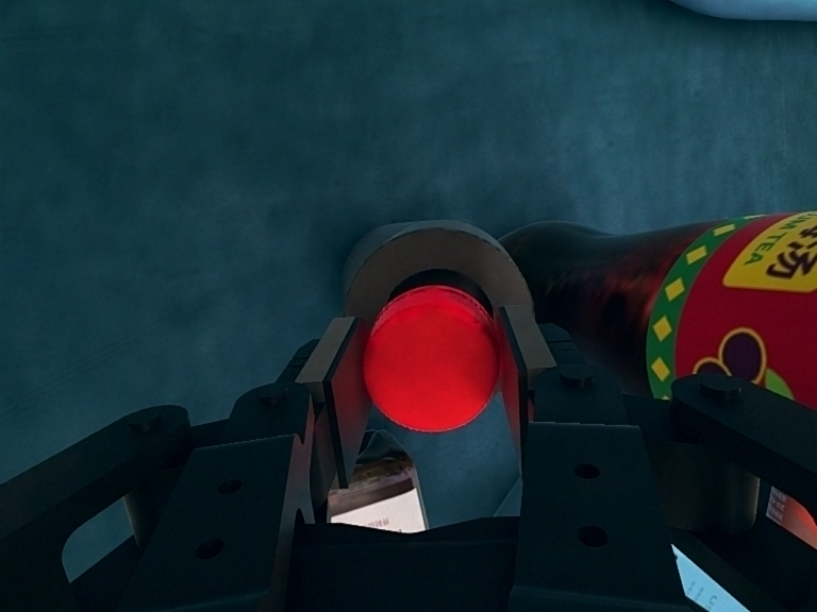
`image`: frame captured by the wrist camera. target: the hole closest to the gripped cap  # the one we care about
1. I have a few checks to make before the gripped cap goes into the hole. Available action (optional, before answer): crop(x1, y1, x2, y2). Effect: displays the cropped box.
crop(400, 230, 610, 440)
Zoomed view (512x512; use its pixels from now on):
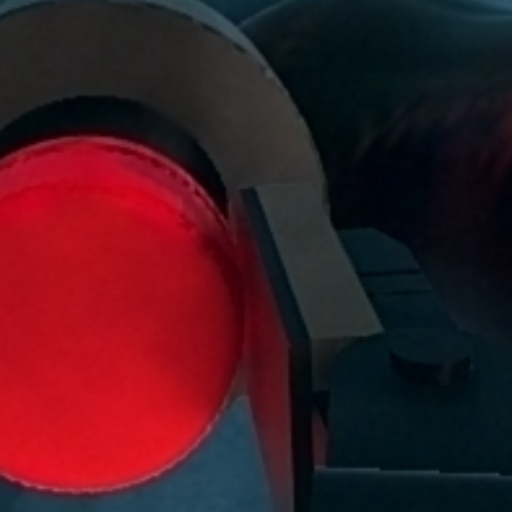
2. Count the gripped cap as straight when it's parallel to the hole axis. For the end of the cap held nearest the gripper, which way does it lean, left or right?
right
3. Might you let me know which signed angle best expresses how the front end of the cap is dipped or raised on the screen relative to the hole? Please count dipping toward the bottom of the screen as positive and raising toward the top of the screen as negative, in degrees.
-2°
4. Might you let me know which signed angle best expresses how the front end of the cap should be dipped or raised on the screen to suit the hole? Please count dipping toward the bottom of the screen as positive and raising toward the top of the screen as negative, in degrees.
+2°
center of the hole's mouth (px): [91, 230]
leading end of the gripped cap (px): [82, 286]
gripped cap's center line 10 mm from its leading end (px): [80, 322]
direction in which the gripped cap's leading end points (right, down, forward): [0.06, -0.26, 0.96]
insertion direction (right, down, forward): [0.09, -0.22, 0.97]
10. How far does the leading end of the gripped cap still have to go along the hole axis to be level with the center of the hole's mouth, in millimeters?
Can't tell exactly from nearly end-on: roughly 18 to 34 mm. A look from the side would settle it.
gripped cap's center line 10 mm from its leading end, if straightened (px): [77, 318]
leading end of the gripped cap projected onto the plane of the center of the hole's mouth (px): [90, 233]
